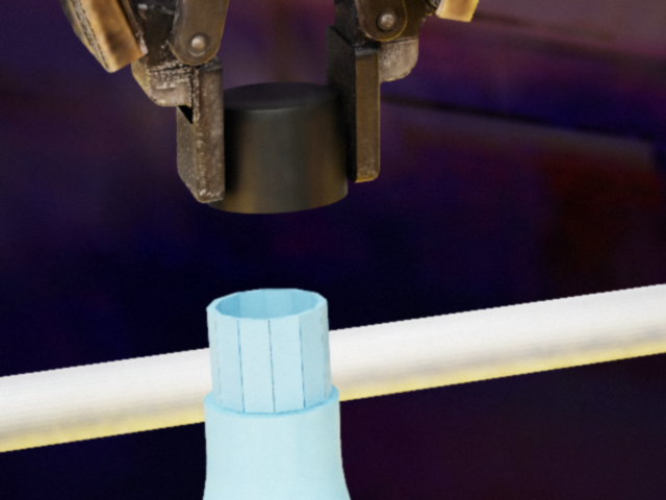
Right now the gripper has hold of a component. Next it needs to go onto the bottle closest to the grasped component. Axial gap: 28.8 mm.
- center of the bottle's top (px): (266, 303)
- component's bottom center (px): (276, 196)
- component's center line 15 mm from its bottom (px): (273, 141)
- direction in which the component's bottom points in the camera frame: [0.06, 0.97, 0.25]
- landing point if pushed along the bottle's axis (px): (283, 301)
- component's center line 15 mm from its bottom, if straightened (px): (273, 141)
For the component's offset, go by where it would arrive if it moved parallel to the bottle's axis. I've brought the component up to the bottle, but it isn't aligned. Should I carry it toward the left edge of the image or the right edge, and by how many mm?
The left edge, 4.4 mm
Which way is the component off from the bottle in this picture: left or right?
right
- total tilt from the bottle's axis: 0.7 degrees
